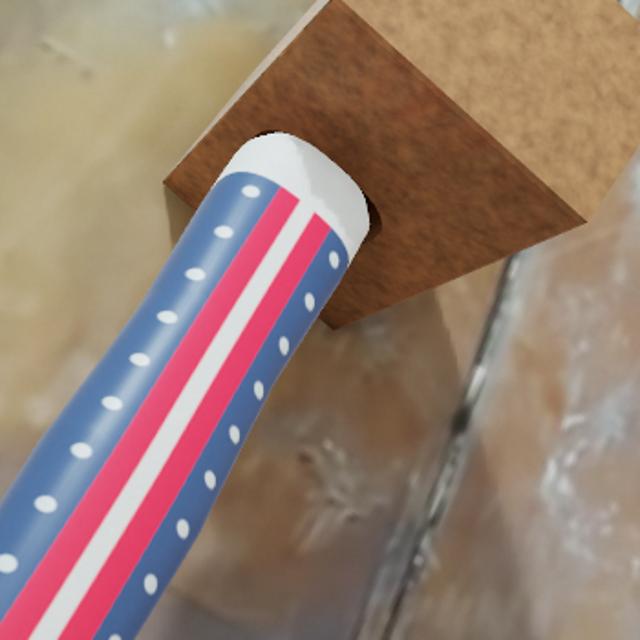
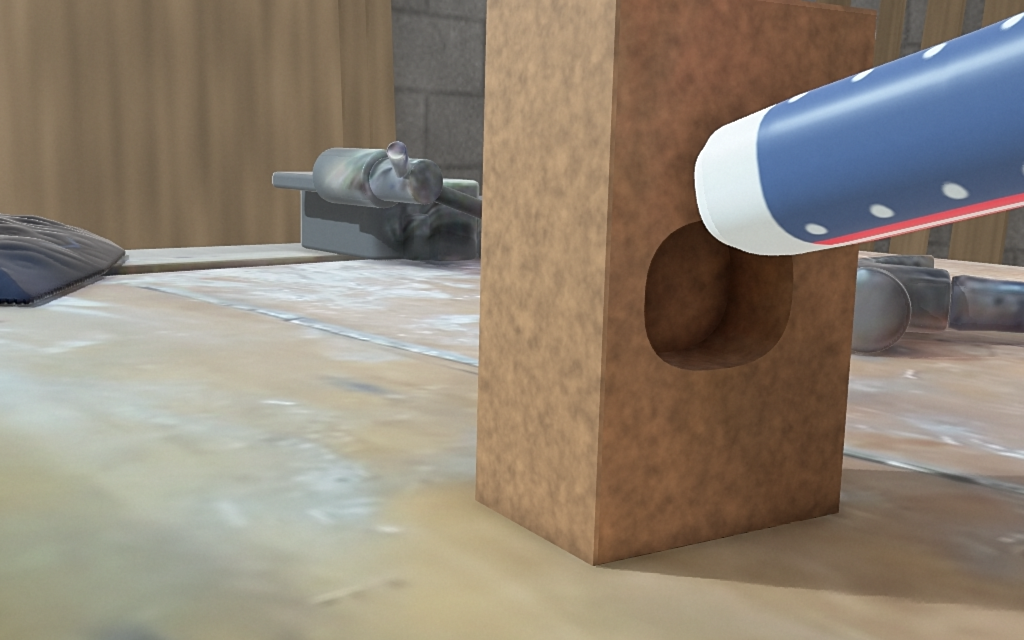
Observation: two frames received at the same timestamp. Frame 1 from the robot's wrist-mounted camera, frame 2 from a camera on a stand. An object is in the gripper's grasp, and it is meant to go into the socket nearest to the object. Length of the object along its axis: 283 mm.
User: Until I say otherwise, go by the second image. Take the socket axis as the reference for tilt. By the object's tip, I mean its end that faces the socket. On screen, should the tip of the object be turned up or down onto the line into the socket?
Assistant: up
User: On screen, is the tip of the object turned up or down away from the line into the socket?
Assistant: down
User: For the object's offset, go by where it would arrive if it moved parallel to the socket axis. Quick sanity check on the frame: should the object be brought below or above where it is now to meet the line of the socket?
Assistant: Below
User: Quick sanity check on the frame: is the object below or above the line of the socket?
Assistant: Above
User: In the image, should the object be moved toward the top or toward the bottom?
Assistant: Bottom
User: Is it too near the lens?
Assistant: Yes
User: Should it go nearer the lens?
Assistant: No
